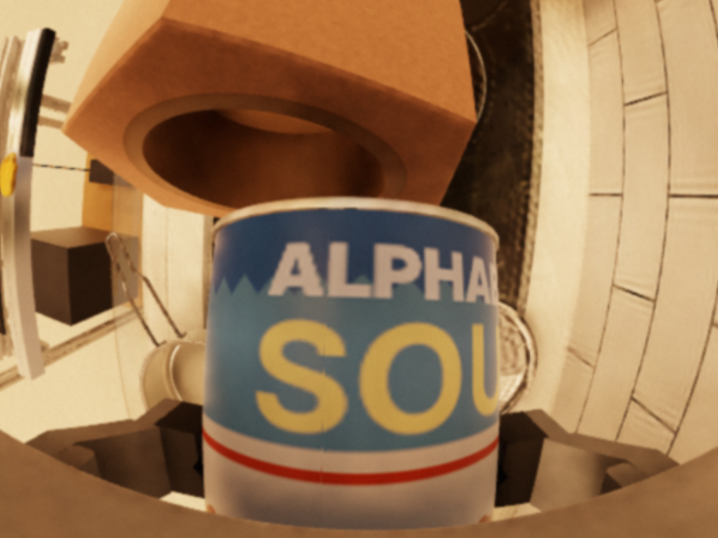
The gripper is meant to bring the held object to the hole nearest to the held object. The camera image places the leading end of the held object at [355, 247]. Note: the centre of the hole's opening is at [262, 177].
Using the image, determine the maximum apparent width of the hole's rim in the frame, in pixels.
246 px
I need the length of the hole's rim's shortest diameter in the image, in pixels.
101 px
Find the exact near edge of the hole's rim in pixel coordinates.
[251, 110]
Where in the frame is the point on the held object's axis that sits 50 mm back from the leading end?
[350, 461]
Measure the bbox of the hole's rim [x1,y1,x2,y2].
[142, 109, 386, 215]
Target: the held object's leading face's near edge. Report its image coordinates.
[390, 197]
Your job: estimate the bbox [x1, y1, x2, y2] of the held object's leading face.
[213, 194, 497, 272]
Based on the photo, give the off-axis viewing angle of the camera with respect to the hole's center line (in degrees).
68 degrees
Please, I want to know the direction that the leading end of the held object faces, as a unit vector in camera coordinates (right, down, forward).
[0.02, -0.94, 0.34]
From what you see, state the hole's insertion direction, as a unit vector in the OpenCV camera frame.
[0.04, -0.95, 0.32]
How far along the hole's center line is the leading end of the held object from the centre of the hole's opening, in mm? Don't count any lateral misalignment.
21.3 mm
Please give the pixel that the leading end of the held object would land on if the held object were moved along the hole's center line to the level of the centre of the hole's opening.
[359, 165]
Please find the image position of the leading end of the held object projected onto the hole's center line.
[251, 250]
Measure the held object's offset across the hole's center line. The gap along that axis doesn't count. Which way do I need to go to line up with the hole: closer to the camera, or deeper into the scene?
Deeper into the scene.
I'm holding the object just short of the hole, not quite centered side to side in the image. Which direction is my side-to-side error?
Rightward.
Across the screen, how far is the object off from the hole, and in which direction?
25.8 mm to the right
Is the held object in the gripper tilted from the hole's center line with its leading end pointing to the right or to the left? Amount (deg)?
Left, 1 degree
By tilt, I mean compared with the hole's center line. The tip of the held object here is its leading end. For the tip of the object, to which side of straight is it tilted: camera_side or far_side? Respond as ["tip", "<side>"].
["tip", "far_side"]
